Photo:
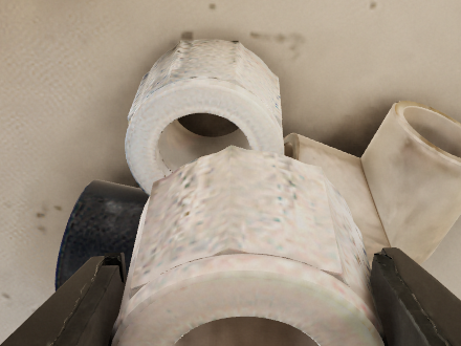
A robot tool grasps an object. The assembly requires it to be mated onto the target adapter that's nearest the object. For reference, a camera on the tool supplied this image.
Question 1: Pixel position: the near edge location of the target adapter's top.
x=207, y=82
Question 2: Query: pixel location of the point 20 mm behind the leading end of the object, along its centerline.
x=246, y=335
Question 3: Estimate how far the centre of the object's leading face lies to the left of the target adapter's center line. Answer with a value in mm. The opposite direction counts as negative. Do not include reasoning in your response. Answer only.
-10
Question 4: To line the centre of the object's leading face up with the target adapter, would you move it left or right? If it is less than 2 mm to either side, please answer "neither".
Left
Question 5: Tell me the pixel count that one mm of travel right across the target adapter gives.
4.3
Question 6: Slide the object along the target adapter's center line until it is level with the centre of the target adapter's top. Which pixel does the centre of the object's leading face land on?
x=247, y=132
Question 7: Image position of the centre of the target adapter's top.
x=203, y=155
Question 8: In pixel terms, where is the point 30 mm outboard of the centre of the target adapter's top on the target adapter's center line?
x=191, y=243
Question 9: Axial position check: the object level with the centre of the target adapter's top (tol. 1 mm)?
No
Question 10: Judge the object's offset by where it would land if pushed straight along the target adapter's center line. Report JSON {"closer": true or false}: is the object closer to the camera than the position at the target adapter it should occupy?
{"closer": true}
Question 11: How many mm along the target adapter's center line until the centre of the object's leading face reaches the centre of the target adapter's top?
36 mm
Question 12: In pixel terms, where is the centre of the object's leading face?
x=245, y=239
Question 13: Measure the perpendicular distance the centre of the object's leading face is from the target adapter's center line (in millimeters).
12 mm
